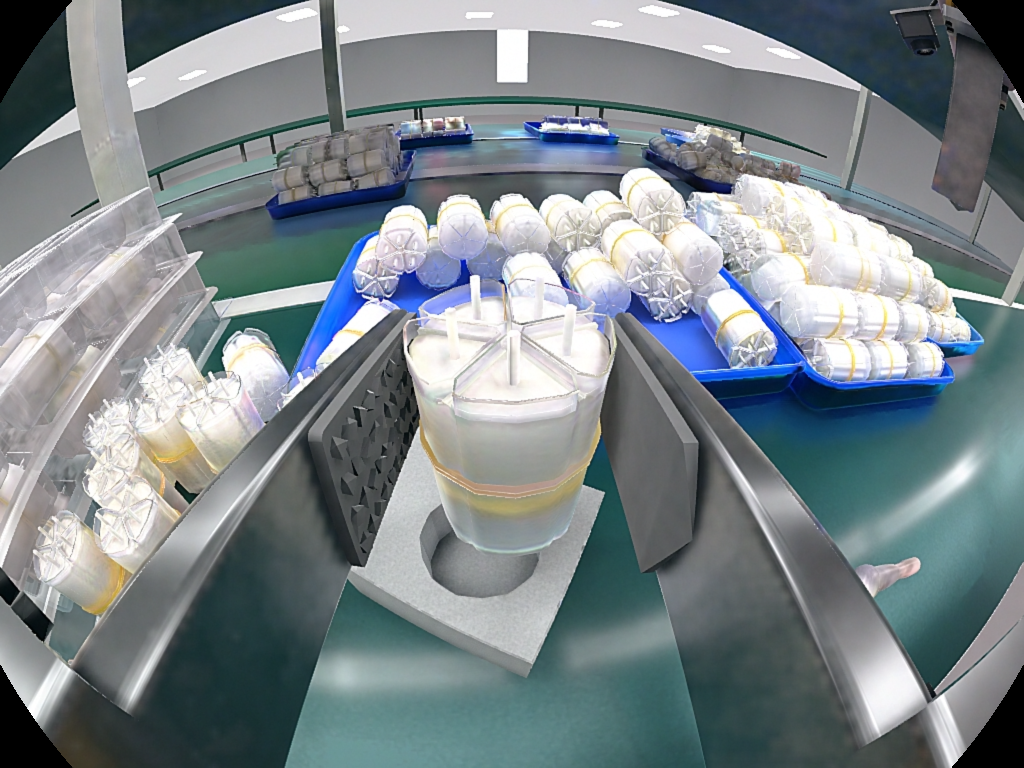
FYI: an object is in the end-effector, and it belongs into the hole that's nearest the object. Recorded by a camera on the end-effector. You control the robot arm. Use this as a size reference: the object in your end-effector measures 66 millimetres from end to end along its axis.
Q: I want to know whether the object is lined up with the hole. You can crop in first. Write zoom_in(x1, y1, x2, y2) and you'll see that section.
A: zoom_in(210, 260, 650, 700)
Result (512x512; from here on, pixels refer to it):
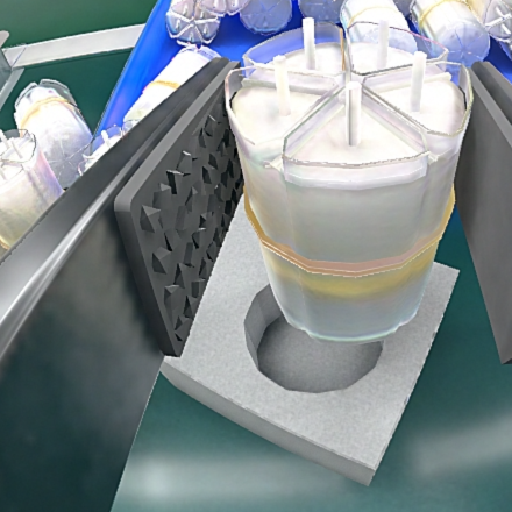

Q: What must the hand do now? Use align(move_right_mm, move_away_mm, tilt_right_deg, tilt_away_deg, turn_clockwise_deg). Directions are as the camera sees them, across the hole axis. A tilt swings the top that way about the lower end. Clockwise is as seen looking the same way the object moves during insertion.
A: align(-9.7, -1.5, 0, -1, 0)
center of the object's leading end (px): (348, 278)
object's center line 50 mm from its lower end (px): (349, 122)
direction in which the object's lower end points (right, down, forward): [0.00, 0.74, 0.67]
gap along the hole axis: 23 mm
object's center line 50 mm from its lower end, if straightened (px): (349, 124)
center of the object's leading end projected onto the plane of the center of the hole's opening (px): (348, 319)
